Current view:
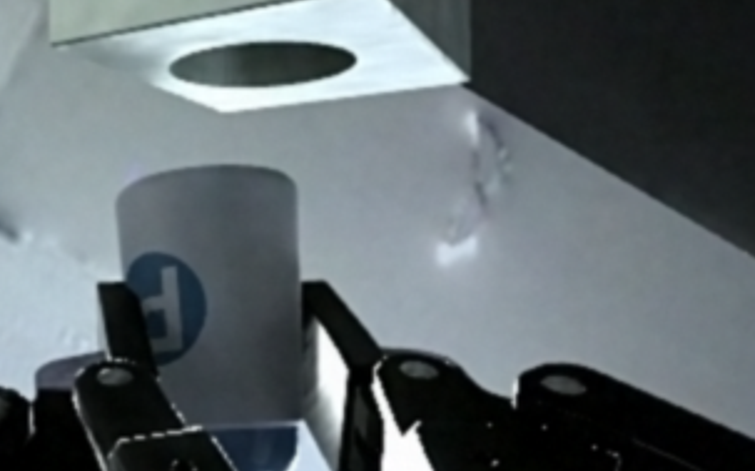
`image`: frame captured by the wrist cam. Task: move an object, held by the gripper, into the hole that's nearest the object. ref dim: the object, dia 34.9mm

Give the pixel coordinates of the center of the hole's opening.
(260, 66)
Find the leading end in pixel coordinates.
(204, 186)
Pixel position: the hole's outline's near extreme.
(263, 41)
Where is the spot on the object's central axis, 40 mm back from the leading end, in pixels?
(218, 397)
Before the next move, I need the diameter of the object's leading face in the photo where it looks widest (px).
180 px
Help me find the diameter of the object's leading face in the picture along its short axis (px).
46 px
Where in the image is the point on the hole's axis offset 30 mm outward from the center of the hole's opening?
(261, 221)
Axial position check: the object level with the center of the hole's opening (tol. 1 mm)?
no
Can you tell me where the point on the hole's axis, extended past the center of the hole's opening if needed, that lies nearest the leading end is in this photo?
(261, 187)
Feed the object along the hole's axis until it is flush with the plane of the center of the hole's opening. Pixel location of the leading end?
(203, 65)
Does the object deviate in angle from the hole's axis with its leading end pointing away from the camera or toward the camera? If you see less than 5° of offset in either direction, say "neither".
away
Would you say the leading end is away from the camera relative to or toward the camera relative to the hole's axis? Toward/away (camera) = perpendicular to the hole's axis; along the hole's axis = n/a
toward
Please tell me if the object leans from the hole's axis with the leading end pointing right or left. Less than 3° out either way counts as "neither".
left
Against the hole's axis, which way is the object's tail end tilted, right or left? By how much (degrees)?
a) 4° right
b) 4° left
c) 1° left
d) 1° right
a
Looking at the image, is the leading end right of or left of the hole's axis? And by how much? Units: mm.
left, 10.9 mm
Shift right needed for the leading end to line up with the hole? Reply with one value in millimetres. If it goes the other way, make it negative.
10.9
